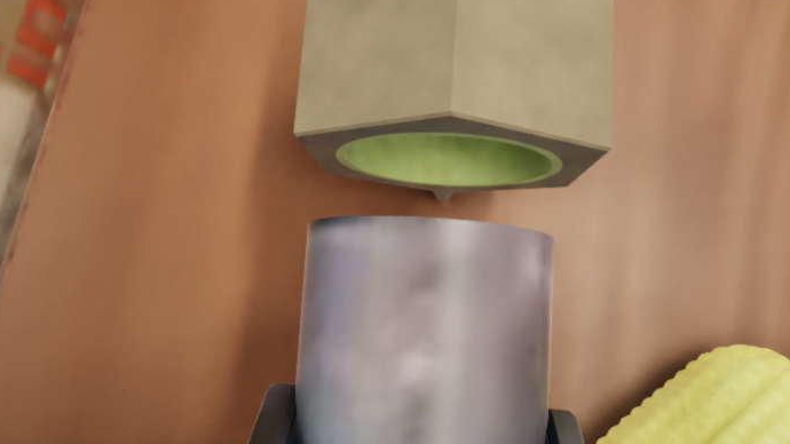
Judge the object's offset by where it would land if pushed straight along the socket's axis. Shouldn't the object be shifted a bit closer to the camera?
No
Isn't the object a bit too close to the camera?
Yes
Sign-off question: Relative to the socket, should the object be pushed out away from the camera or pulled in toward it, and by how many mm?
Out away from the camera, 21.0 mm
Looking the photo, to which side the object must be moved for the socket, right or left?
Right
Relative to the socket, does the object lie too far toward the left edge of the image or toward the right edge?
It lies too far toward the left edge.
